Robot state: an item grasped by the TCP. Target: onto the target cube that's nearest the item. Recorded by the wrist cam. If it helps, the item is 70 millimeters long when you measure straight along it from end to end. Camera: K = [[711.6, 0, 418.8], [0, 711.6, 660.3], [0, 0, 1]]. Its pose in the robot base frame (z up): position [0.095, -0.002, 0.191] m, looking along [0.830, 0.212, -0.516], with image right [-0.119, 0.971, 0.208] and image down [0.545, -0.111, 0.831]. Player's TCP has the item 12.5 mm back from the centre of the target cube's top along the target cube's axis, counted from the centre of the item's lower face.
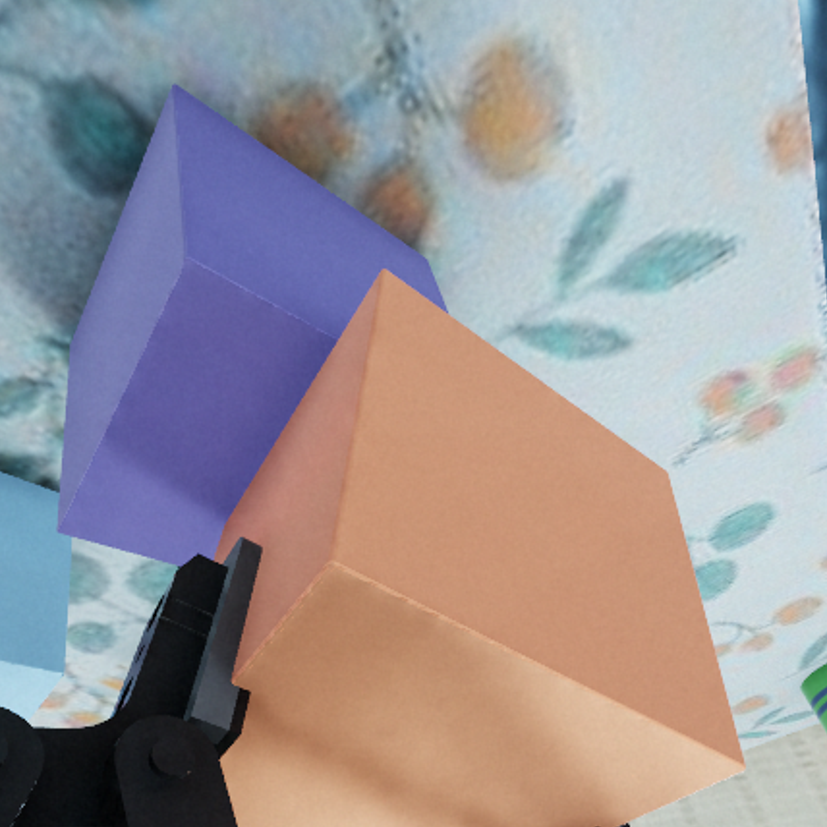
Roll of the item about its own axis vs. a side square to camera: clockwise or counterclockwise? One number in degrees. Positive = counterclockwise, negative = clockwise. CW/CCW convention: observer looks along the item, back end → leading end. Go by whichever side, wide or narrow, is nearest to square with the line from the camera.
-33
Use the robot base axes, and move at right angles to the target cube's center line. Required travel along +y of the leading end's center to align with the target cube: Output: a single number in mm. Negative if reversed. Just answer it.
-33.1
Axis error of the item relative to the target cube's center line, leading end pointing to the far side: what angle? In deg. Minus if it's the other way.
8
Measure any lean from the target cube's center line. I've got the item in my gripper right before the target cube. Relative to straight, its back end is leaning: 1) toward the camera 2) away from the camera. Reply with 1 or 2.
1
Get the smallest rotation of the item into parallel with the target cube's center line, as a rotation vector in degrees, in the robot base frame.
[-15, 4, 0]
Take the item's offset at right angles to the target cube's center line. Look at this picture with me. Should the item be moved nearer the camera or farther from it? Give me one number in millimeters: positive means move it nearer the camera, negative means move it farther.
+3.6 mm
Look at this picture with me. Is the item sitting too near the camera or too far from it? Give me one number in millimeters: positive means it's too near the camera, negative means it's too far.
-3.6 mm
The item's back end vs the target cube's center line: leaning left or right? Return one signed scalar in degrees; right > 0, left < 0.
-14
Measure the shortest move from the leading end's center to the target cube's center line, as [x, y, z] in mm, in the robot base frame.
[3.3, -33.1, 0.0]
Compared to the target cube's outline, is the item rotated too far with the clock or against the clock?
against
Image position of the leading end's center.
(434, 499)
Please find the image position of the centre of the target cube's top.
(276, 480)
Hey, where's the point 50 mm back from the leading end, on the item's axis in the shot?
(423, 683)
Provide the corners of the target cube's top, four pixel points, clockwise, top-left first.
(187, 254), (496, 426), (326, 608), (55, 534)
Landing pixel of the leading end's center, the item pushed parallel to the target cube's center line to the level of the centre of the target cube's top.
(422, 460)
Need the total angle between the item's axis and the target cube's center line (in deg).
16°
